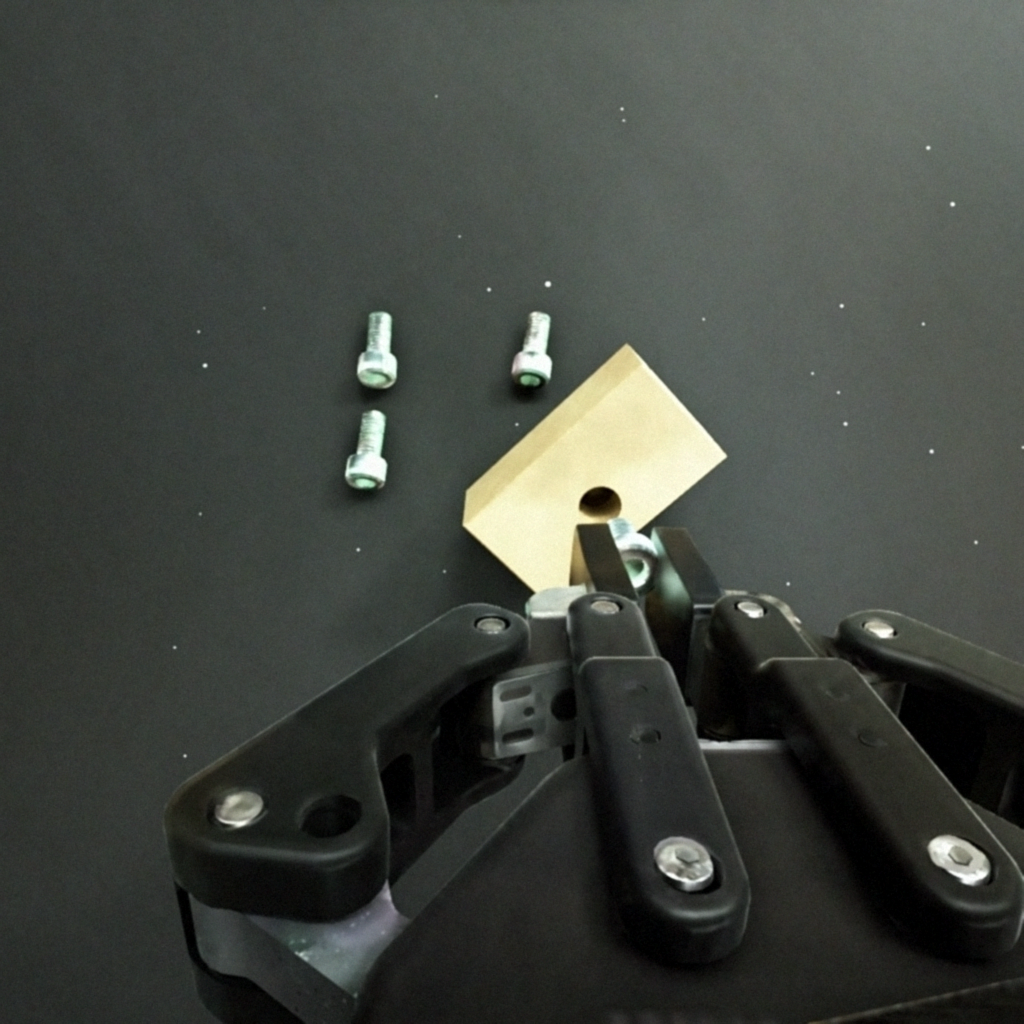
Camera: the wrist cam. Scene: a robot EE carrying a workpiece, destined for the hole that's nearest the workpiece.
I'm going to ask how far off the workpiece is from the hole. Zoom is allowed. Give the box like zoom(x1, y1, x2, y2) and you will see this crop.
zoom(530, 460, 700, 630)
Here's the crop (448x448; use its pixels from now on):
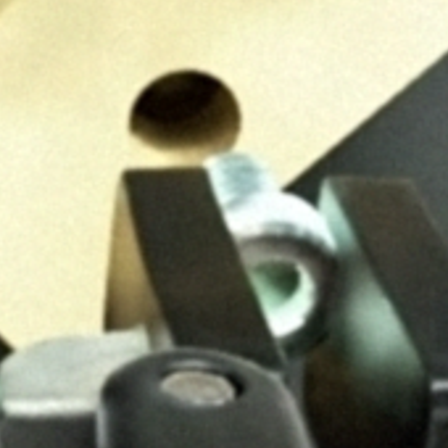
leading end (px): [233, 191]
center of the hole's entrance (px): [184, 122]
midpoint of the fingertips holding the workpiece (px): [248, 281]
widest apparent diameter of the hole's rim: 116 px
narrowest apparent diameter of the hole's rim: 105 px
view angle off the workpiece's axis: 21.5 deg
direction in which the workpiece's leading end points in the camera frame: [0.00, -0.32, 0.95]
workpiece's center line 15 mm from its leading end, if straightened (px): [259, 265]
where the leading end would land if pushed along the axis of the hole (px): [207, 116]
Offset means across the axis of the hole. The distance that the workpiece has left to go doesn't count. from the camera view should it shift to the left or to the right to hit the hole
to the left
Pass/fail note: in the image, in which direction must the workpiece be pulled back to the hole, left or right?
Left
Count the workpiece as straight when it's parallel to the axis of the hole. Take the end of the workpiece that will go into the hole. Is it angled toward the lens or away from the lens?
Away from the lens
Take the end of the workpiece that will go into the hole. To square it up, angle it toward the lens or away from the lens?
Toward the lens
